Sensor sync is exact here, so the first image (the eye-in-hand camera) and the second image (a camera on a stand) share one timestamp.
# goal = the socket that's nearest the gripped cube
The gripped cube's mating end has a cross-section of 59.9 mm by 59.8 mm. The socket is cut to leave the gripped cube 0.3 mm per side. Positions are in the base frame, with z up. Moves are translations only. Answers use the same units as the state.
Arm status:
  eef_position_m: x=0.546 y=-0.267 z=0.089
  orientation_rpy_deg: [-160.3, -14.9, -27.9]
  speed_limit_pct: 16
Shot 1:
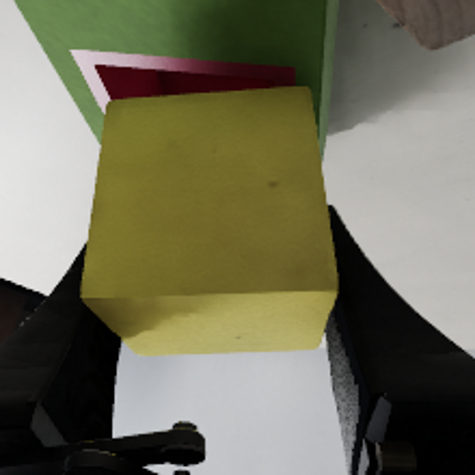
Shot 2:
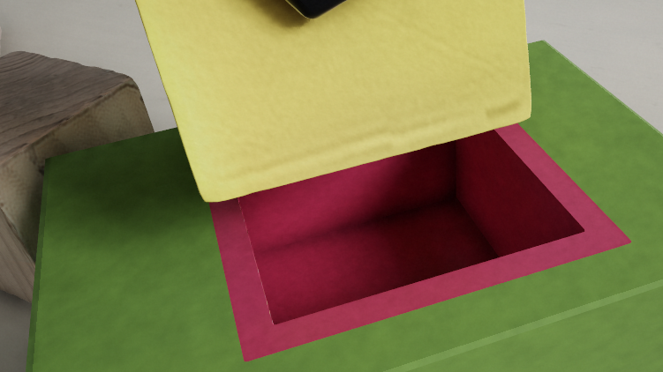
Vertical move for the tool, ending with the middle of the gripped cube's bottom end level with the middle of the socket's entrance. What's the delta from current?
x=0.000 y=0.000 z=-0.012
